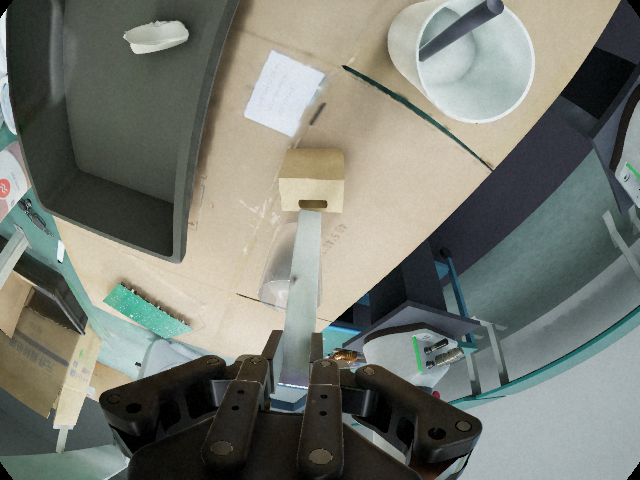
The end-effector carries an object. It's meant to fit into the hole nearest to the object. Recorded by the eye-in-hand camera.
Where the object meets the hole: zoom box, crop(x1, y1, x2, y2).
crop(250, 190, 350, 290)
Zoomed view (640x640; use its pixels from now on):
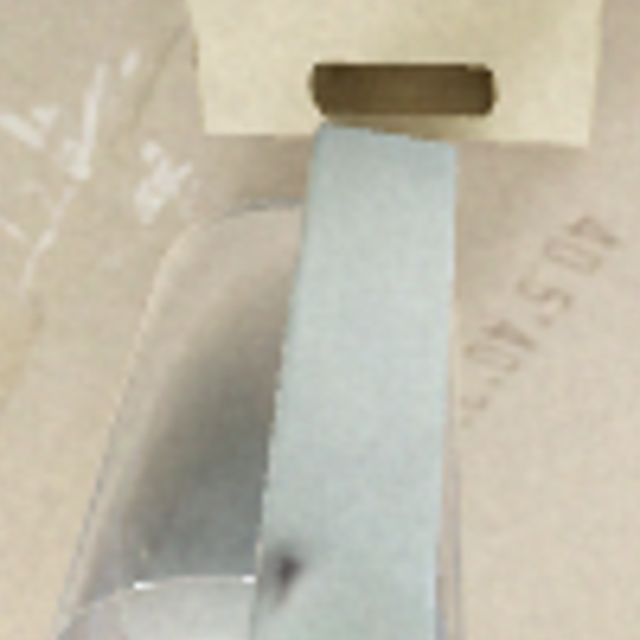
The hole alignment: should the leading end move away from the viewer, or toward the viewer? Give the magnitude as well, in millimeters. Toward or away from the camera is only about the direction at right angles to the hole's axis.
toward, 8.5 mm
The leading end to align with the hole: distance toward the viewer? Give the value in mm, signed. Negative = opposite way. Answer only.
8.5
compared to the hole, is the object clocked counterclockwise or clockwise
clockwise
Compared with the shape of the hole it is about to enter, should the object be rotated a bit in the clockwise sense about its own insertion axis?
No
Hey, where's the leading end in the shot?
[386, 141]
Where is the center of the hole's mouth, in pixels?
[402, 89]
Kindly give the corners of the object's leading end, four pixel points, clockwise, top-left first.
[316, 122], [458, 140], [455, 161], [313, 143]
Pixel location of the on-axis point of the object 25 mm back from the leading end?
[372, 268]
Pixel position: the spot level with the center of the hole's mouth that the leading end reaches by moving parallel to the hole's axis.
[386, 134]
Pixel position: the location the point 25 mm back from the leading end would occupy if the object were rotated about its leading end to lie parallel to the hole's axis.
[372, 265]
